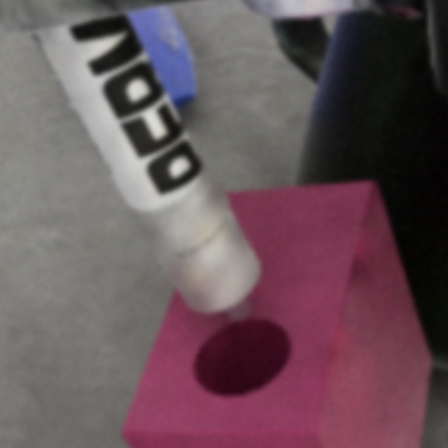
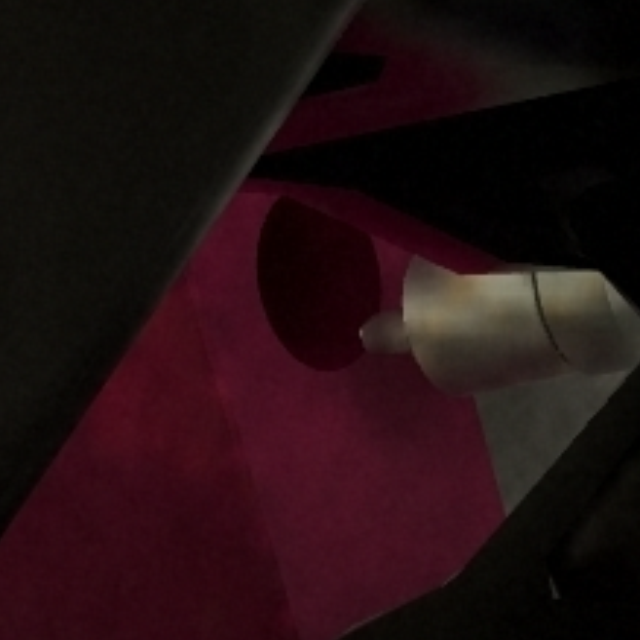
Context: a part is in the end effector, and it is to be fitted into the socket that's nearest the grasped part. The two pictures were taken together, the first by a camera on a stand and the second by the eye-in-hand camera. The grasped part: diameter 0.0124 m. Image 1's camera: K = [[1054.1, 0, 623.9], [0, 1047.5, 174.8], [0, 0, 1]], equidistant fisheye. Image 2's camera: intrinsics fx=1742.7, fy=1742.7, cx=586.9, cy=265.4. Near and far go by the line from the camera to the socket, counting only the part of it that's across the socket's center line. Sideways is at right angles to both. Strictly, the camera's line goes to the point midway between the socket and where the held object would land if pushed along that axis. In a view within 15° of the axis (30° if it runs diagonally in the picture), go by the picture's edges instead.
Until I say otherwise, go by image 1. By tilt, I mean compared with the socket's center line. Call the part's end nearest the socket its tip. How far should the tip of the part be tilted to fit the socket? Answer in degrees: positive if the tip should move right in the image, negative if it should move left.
-5°

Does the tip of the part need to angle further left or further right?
Further left

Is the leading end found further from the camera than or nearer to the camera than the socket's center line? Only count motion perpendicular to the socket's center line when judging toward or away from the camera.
further

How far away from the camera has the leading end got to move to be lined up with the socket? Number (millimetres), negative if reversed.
-4.6

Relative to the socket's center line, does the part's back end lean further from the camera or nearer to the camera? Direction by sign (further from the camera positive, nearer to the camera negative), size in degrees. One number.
0

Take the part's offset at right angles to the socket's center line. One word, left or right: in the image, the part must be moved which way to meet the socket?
left

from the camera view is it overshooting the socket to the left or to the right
to the right

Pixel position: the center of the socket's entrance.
(241,356)

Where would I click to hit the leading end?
(243,317)

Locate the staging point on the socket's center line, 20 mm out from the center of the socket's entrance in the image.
(191,249)

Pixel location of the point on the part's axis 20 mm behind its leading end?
(182,214)

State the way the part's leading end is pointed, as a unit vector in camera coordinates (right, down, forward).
[0.16, 0.73, 0.66]

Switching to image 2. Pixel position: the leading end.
(365,339)

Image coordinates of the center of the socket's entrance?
(321,277)

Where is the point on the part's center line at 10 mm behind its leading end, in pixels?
(475,314)

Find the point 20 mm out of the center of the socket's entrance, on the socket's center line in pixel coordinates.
(539,240)

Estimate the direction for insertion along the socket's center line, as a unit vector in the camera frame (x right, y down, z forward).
[-0.84, 0.13, 0.52]

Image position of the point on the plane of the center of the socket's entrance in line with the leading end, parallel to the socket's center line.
(341,342)

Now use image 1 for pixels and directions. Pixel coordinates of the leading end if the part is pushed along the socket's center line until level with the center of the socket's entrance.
(249,328)

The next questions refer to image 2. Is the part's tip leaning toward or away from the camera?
It's leaning toward the camera.

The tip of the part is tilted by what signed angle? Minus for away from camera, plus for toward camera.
+4°
